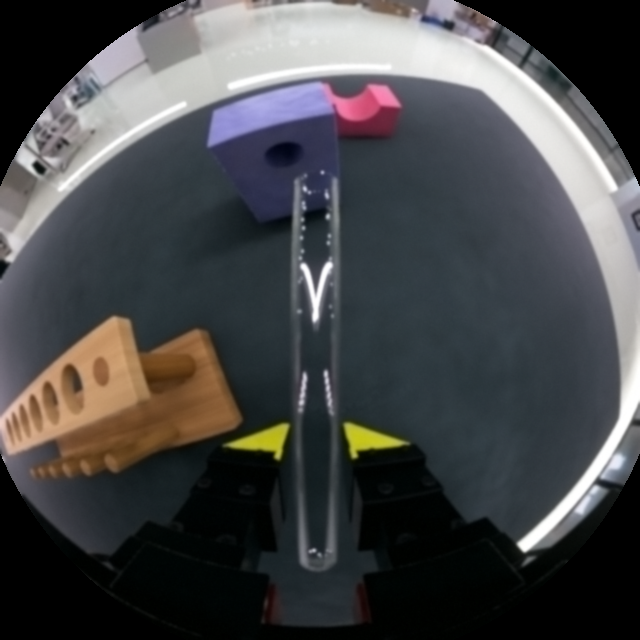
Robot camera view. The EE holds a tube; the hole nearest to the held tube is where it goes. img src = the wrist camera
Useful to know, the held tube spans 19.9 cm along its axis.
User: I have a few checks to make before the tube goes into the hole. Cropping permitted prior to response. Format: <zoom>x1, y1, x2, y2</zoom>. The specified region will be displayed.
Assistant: <zoom>190, 80, 410, 300</zoom>
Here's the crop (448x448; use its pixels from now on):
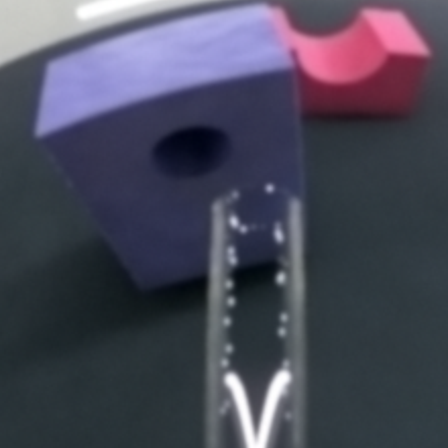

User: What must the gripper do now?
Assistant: Swing the tube's back end 10° right, pivoting on its leading end. Move the tube 13 mm left and 7 mm to the near side. Then guide it straight in.

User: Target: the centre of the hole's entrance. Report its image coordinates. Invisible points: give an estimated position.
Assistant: (192, 153)

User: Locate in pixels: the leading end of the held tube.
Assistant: (257, 207)

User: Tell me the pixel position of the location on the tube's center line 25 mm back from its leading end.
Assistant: (256, 291)

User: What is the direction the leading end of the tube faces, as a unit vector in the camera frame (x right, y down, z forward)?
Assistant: [0.00, -0.99, 0.13]

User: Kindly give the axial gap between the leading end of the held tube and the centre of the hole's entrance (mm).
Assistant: 17

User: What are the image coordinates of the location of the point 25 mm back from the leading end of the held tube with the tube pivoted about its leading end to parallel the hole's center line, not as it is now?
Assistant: (276, 289)

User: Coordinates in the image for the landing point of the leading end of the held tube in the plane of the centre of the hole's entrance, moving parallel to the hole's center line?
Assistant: (246, 161)
